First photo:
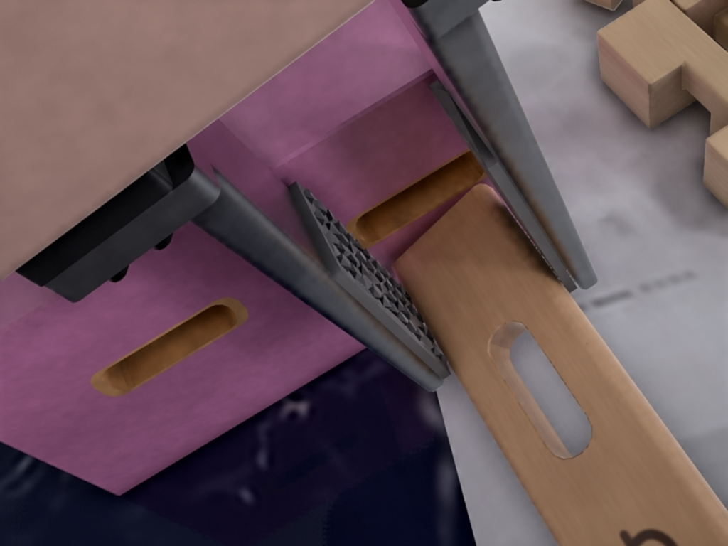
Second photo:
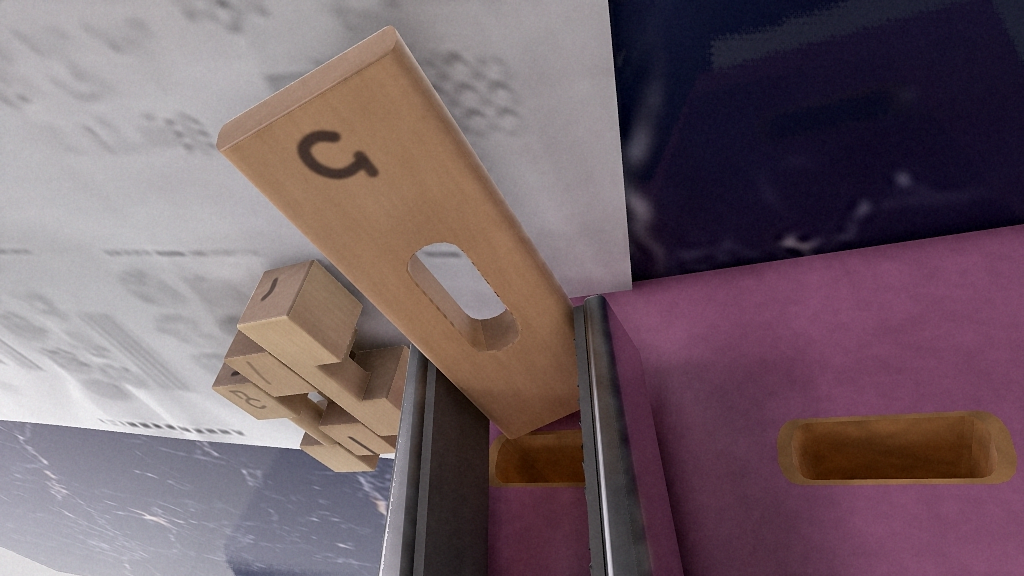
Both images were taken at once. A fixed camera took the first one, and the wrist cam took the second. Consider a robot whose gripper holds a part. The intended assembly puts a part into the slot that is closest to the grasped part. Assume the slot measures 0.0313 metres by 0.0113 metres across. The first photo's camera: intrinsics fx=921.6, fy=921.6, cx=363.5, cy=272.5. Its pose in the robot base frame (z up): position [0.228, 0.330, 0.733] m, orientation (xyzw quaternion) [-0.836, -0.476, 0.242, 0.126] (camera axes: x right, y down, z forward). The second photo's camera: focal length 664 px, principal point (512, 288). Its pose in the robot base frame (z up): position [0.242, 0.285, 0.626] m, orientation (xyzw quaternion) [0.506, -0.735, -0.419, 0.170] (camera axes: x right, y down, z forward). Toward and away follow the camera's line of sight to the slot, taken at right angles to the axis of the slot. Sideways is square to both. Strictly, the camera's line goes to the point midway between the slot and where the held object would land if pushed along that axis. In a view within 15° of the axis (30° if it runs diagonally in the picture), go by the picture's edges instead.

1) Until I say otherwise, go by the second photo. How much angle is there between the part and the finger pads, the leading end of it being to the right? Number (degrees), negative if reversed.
+1
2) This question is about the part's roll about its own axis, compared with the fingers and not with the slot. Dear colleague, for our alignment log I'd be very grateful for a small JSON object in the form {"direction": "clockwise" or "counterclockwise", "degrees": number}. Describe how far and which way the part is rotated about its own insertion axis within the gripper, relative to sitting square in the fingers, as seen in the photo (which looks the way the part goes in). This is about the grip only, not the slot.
{"direction": "counterclockwise", "degrees": 15}
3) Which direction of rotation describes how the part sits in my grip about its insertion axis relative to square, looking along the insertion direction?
Counterclockwise
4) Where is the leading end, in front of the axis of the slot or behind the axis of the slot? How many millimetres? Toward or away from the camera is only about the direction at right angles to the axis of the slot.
Behind, 9.9 mm
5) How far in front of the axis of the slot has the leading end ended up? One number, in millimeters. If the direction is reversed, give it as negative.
-9.9
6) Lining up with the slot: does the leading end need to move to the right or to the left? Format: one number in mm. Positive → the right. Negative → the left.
-8.0
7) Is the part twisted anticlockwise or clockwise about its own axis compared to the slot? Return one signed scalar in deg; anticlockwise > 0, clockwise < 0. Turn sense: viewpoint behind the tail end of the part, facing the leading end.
+23
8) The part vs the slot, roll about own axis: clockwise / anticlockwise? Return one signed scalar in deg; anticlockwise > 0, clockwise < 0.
+23
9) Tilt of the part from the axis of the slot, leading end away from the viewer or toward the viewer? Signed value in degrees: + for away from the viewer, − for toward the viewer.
+1
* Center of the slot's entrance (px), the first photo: (421, 197)
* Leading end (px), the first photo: (442, 230)
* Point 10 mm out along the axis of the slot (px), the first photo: (443, 230)
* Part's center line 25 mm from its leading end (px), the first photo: (497, 313)
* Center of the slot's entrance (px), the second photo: (559, 457)
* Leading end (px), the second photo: (559, 401)
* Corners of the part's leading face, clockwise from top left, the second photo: (499, 411), (611, 359), (623, 391), (506, 443)
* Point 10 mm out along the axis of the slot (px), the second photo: (540, 437)
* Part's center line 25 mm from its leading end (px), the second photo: (512, 343)
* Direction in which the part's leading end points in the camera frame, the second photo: [0.43, 0.59, 0.69]
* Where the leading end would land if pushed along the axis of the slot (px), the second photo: (562, 406)
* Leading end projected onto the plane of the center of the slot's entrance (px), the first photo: (437, 223)
